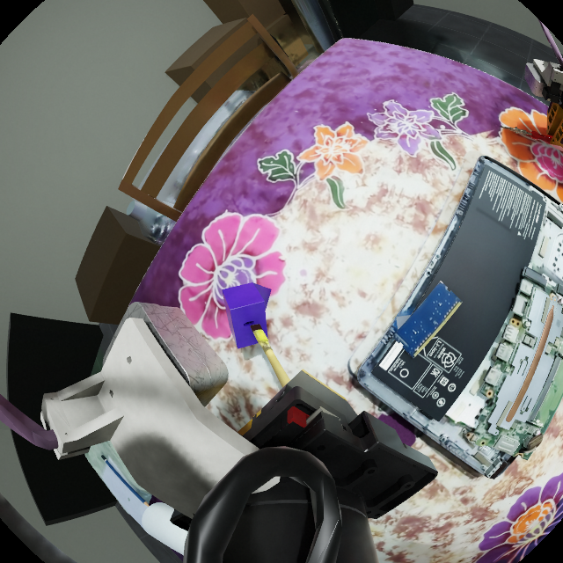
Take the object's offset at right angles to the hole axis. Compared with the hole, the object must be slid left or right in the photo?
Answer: Left
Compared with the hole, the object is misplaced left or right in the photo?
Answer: Right
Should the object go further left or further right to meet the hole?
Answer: left
